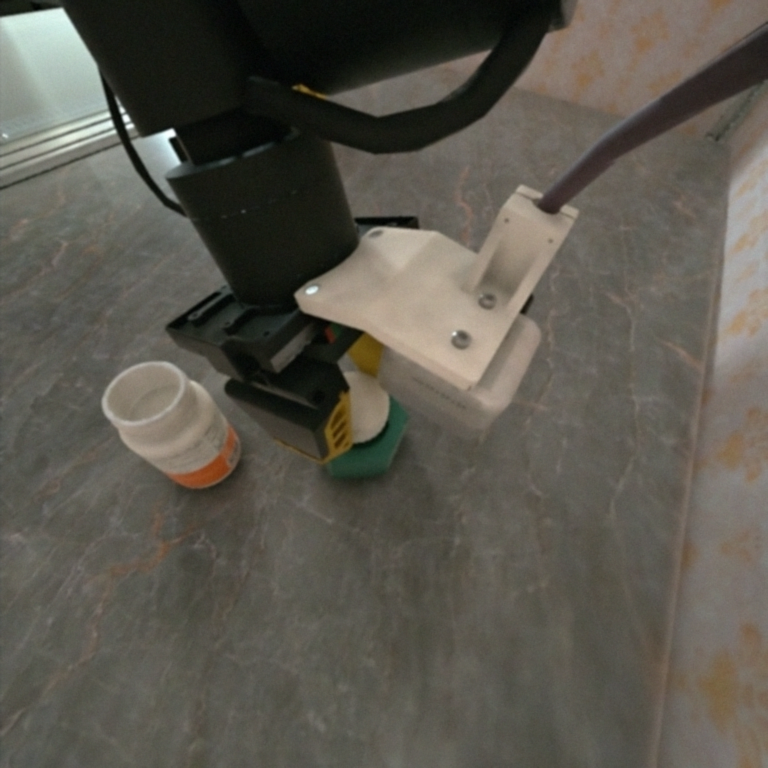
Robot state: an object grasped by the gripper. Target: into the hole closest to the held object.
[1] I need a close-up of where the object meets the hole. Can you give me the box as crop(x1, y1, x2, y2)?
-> crop(270, 330, 410, 470)
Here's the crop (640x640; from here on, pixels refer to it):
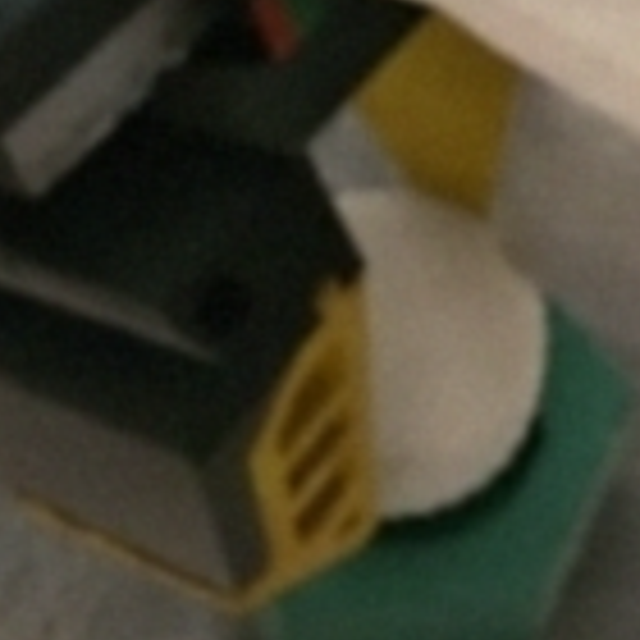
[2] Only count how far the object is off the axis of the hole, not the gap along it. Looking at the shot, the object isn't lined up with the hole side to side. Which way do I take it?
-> Right
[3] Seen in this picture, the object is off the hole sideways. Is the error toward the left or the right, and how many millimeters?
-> Toward the left, 1.6 mm
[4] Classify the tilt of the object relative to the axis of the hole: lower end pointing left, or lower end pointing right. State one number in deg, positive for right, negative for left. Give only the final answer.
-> -2
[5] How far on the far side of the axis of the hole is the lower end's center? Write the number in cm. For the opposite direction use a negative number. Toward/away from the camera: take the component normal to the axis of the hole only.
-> 0.11
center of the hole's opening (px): [396, 403]
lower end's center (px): [384, 373]
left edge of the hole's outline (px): [242, 407]
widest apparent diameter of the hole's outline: 303 px
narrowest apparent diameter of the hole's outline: 267 px
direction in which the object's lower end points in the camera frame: [-0.10, 0.52, 0.85]
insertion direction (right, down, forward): [-0.06, 0.56, 0.83]
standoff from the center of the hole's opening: 0.68 cm
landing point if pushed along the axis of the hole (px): [385, 396]
